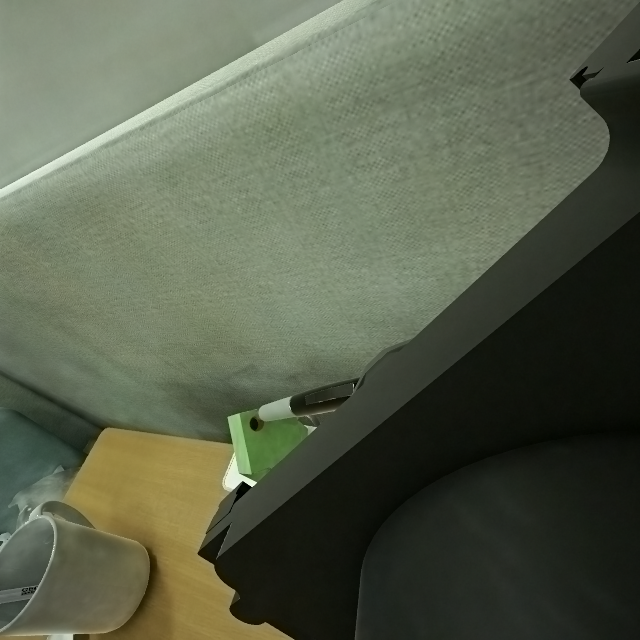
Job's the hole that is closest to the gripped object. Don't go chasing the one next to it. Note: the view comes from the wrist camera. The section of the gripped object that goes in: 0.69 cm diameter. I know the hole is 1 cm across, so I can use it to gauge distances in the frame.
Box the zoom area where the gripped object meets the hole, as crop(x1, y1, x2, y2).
crop(220, 360, 320, 460)
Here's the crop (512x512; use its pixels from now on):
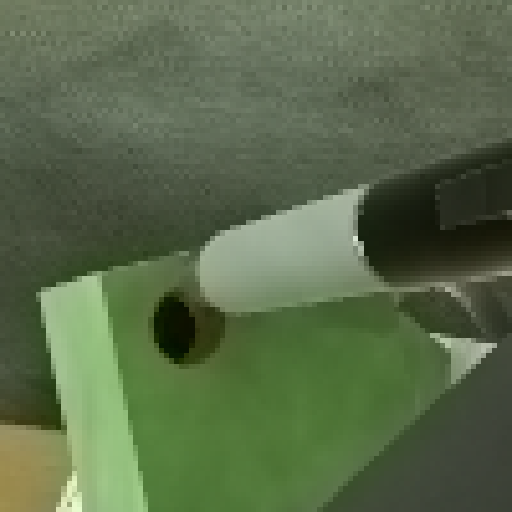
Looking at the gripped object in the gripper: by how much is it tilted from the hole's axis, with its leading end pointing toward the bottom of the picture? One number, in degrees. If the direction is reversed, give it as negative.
-0.5
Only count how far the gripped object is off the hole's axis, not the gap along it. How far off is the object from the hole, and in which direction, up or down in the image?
5 mm up
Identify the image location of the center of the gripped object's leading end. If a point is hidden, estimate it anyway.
(185, 284)
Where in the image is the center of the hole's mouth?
(189, 324)
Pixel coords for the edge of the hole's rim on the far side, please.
(224, 315)
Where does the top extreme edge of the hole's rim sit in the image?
(182, 286)
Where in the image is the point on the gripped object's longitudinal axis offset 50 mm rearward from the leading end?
(337, 247)
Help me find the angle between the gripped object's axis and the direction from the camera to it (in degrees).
20.0°
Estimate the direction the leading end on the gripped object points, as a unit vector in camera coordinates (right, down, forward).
[-0.48, 0.29, 0.83]
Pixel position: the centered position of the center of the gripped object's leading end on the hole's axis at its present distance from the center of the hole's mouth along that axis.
(196, 323)
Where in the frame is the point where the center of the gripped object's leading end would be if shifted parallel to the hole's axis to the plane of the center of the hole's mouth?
(178, 285)
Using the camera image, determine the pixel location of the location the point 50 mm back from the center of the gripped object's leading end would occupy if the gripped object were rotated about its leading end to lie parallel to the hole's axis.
(339, 242)
